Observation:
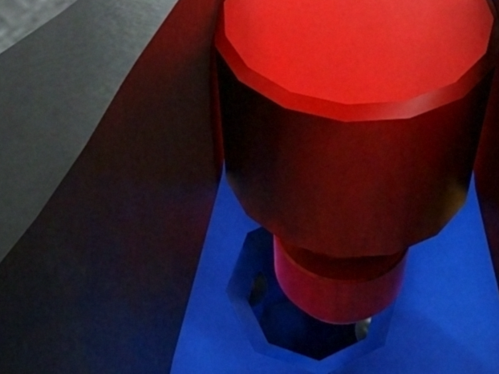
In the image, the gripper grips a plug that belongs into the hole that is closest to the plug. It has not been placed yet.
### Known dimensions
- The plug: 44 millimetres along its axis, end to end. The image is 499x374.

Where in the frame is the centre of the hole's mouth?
(313, 286)
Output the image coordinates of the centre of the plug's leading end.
(338, 282)
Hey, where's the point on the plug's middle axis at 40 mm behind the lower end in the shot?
(353, 43)
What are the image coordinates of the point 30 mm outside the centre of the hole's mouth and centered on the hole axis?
(320, 175)
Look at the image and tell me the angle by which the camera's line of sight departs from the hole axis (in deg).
23°
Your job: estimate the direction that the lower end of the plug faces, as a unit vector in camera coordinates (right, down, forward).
[0.06, 0.74, 0.67]
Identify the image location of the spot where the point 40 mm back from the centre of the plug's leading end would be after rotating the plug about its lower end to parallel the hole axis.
(360, 101)
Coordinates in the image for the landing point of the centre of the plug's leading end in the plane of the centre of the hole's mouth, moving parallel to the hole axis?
(335, 303)
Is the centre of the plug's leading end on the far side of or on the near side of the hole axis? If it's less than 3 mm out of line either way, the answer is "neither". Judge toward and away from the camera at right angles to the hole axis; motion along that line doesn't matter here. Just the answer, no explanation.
neither
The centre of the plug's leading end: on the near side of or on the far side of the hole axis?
Near side
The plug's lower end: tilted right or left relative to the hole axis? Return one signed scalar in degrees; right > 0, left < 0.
2
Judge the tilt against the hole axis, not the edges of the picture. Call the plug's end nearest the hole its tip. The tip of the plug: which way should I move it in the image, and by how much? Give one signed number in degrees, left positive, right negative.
2°
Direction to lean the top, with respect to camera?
Toward the camera.
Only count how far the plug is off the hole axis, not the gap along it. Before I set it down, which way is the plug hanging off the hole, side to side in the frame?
Right
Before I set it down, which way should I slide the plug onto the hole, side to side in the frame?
Left
